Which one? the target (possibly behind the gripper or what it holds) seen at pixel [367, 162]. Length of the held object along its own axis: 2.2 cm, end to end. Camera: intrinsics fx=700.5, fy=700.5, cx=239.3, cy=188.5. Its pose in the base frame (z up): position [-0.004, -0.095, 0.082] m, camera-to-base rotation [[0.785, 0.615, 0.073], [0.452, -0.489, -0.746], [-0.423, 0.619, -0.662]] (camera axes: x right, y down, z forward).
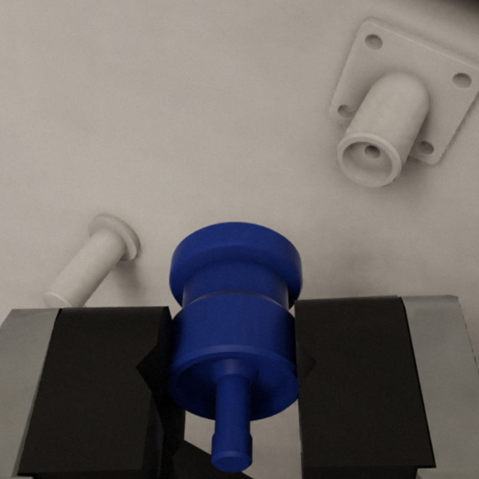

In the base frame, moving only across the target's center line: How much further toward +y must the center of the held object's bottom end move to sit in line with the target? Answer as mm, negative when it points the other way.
+6
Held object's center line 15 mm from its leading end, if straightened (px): [168, 373]
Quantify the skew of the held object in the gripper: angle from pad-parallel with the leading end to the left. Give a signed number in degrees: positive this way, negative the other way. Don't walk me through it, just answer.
0
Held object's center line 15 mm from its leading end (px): [233, 386]
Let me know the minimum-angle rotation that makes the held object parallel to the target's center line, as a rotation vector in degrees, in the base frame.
[12, -21, 0]
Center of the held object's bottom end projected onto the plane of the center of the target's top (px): [303, 155]
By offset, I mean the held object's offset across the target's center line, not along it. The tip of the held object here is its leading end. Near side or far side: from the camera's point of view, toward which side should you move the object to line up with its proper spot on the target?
Near side
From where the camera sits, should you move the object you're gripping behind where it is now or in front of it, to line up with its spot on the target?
In front
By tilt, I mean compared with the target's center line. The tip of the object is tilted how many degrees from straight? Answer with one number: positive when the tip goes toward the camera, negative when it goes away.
-8°
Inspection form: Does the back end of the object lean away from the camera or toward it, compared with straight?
The back end leans 8° toward the camera.
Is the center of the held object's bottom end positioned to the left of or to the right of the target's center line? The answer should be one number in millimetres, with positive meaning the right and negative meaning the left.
-7
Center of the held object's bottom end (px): [236, 264]
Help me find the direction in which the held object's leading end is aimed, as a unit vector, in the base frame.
[-0.35, -0.21, -0.91]
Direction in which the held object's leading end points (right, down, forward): [0.02, -0.68, 0.73]
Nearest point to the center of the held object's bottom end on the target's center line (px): [308, 278]
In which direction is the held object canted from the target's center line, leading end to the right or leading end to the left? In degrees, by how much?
23° left
